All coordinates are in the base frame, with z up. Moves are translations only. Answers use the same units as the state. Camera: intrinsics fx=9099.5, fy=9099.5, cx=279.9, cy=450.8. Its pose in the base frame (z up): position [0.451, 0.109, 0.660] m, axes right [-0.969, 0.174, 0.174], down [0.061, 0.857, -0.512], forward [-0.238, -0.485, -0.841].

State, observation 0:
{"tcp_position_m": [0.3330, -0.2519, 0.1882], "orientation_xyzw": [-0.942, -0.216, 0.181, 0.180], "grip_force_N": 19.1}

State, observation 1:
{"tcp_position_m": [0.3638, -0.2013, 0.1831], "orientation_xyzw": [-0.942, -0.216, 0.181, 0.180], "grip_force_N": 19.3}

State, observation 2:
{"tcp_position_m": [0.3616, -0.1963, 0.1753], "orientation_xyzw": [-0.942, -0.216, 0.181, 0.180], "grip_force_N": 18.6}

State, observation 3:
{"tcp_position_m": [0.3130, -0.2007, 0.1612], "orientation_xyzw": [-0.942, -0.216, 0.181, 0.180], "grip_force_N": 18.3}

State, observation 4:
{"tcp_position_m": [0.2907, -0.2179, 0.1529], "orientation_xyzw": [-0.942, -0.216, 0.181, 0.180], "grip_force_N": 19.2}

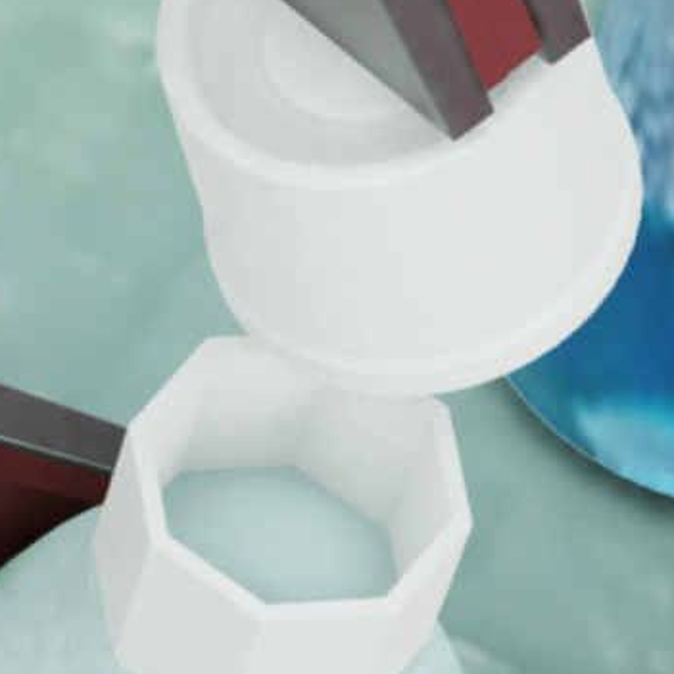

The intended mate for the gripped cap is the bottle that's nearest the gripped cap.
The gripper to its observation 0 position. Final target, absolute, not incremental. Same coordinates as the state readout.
[0.3330, -0.2519, 0.1882]

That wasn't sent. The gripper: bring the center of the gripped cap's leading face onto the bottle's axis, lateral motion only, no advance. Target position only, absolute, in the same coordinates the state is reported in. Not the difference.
[0.2973, -0.2109, 0.1529]

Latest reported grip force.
19.2 N
